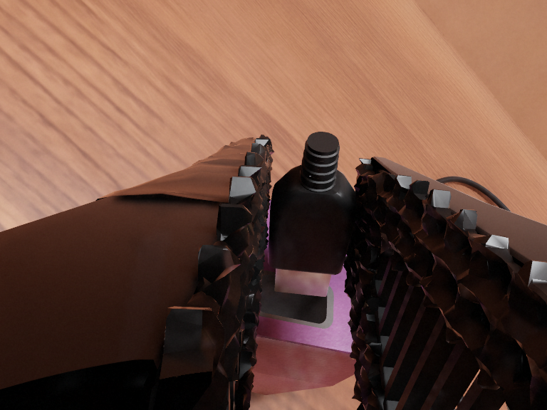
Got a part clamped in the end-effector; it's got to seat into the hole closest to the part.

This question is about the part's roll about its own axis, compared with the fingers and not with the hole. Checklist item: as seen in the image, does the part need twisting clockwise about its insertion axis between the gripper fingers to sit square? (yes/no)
No
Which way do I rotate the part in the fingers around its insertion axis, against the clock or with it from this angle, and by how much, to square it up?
Against the clock, 2°
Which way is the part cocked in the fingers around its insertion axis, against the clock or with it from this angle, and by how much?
With the clock, 2°
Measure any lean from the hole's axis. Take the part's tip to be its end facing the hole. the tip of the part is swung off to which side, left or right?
right
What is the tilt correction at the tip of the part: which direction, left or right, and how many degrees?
Left, 13°
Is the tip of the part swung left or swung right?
It's swung right.
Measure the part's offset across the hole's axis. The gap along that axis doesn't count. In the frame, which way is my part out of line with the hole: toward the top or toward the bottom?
top
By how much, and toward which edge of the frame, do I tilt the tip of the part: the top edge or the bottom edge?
8° toward the top edge
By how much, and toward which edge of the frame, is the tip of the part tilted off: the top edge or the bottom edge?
8° toward the bottom edge
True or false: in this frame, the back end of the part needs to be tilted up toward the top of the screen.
False
